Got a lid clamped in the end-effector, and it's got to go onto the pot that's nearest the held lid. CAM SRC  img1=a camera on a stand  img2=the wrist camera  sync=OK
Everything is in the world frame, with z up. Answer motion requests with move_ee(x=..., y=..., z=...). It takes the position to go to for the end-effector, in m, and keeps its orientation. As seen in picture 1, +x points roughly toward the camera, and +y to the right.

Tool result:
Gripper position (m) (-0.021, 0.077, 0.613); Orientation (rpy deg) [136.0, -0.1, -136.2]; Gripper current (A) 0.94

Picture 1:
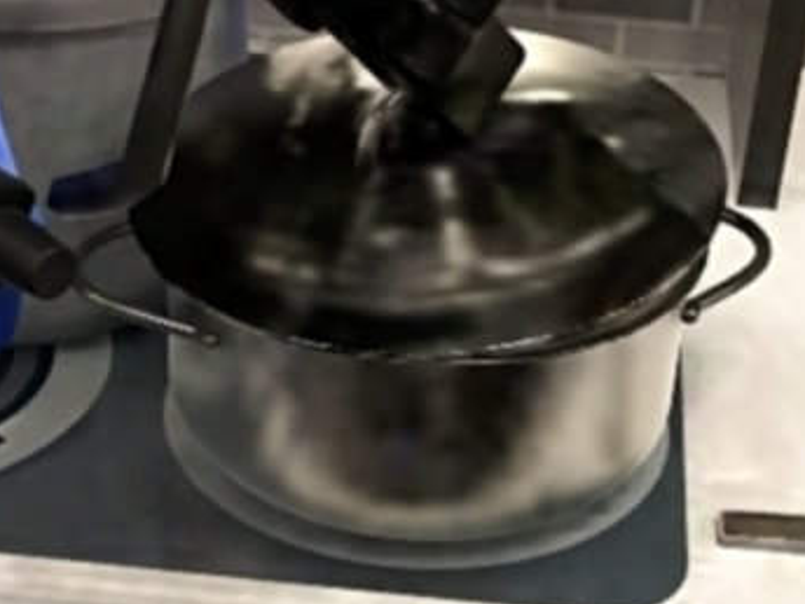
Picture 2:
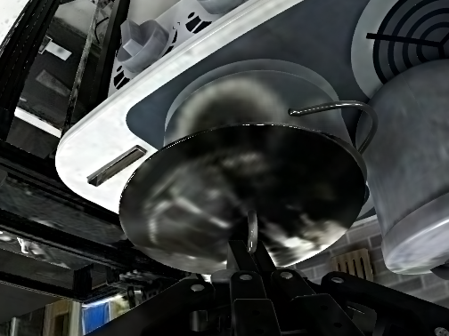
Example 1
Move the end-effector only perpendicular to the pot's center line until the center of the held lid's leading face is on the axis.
move_ee(x=-0.047, y=0.080, z=0.613)

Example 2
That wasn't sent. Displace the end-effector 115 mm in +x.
move_ee(x=0.094, y=0.077, z=0.613)
